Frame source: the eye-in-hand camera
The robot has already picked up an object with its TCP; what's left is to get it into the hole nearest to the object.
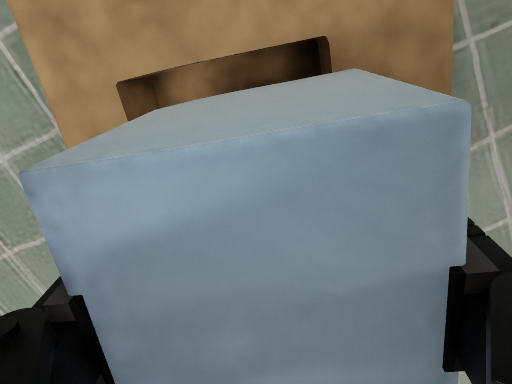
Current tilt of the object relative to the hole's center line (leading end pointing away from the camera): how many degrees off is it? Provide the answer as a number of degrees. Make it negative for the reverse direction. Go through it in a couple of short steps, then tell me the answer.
If it were straight, the object would be seen about 22° from end-on
It's seen about 21° from end-on
Its tail end leans 22 - 21 = 1° towards the camera, so its leading end points away from the camera
Answer: 1
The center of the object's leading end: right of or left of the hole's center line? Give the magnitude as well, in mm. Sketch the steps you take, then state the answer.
Leading end at (269, 188), hole at (240, 165)
Gap along the axis ≈ 6.4 mm
Pushed straight in, it lands at (269, 182)
Its miss has a component of 32.1 px right
Scale that way ≈ 2.63 px/mm
Offset = 32.1 / 2.63 = 12.2 mm
Answer: right, 12.2 mm
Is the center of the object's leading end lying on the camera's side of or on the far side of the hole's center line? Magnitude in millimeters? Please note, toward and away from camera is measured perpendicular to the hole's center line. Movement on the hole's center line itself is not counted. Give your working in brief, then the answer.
Leading end at (269, 188), hole at (240, 165)
Gap along the axis ≈ 6.4 mm
Pushed straight in, it lands at (269, 182)
Its miss has a component of 10.6 px away from the camera
Scale that way ≈ 2.47 px/mm
Offset = 10.6 / 2.47 = 4.3 mm
Answer: far side, 4.3 mm
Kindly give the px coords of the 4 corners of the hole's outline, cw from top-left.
(113, 78), (328, 34), (348, 240), (173, 262)
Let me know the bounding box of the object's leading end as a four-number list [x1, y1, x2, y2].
[151, 67, 371, 280]
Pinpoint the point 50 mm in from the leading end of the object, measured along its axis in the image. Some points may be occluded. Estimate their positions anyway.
(264, 266)
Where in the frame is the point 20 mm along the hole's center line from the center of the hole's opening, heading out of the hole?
(233, 185)
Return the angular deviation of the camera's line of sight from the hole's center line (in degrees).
19°
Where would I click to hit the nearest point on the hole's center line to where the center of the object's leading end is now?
(238, 171)
